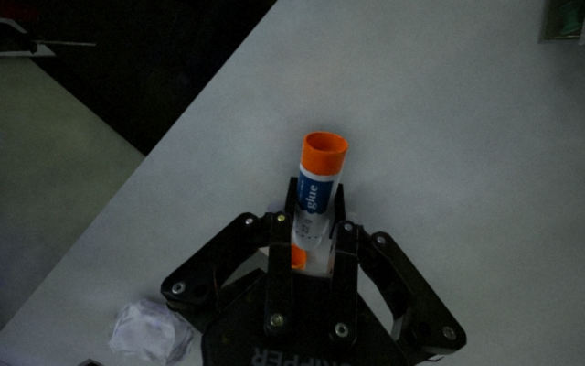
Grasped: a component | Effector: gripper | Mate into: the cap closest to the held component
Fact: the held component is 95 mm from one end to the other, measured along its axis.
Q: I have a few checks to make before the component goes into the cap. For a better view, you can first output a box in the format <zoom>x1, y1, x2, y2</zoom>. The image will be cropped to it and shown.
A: <zoom>200, 130, 360, 290</zoom>
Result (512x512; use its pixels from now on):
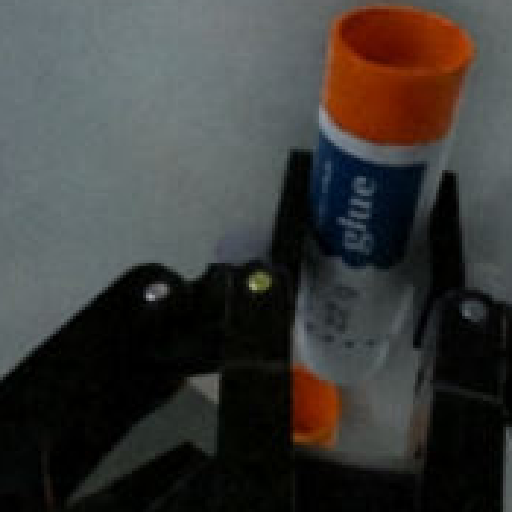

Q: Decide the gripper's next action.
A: Swing the component's rear end 8° further from the camera, pivoting on its leading end. Move the component 10.1 mm to the left and 3.5 mm further from the camera. Then guide it straight in.
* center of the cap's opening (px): (295, 399)
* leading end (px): (339, 352)
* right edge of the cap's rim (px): (337, 407)
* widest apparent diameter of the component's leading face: 79 px
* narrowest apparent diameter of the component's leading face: 63 px
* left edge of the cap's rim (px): (253, 391)
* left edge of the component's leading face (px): (301, 344)
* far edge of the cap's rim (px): (301, 368)
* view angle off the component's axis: 38°
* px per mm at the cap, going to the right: 3.4
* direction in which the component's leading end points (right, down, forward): [-0.09, 0.78, 0.62]
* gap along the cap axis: 24.9 mm
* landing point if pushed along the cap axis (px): (328, 415)
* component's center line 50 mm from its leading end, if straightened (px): (369, 196)
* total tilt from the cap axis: 8°
